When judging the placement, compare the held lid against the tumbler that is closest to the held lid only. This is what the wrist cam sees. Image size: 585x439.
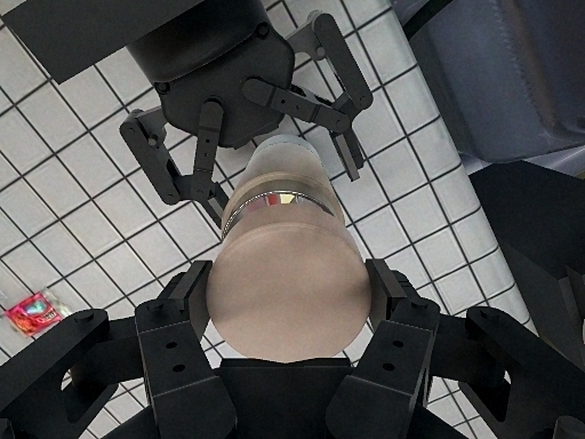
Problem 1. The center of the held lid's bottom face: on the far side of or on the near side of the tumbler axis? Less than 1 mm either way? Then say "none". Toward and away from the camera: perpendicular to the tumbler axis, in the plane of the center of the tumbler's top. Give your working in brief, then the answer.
Leading end at (289, 271), tumbler at (282, 249)
Gap along the axis ≈ 7.8 mm
Pushed straight on, it lands at (289, 263)
Its miss has a component of 13.3 px to the far side
Scale that way ≈ 1.97 px/mm
Offset = 13.3 / 1.97 = 6.8 mm
=> Far side
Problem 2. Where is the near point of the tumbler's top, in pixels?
(283, 189)
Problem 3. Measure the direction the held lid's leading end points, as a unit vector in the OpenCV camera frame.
[0.00, -0.34, 0.94]
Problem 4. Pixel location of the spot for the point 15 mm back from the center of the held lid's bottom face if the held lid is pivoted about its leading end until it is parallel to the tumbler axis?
(289, 288)
